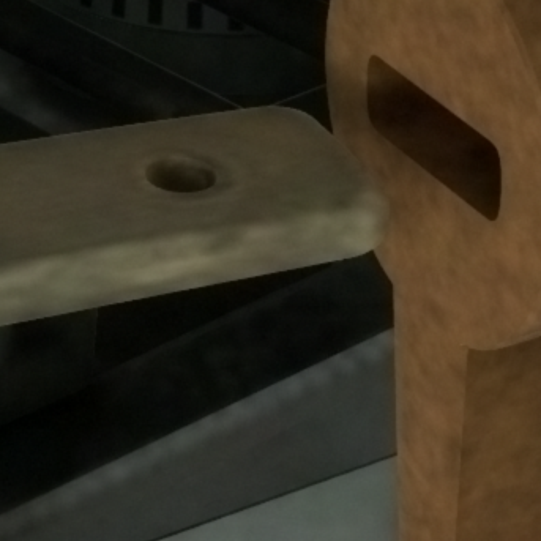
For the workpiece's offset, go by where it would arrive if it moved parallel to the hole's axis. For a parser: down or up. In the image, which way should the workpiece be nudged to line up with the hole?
up
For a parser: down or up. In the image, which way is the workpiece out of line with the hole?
down
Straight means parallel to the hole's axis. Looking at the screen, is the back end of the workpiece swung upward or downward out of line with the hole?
upward
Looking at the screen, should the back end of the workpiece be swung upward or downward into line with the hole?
downward
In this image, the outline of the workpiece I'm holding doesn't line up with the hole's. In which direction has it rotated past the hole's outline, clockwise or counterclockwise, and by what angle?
Clockwise, 3°.
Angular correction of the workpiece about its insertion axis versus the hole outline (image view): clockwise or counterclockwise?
counterclockwise
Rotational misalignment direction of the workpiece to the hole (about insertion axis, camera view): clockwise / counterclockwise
clockwise
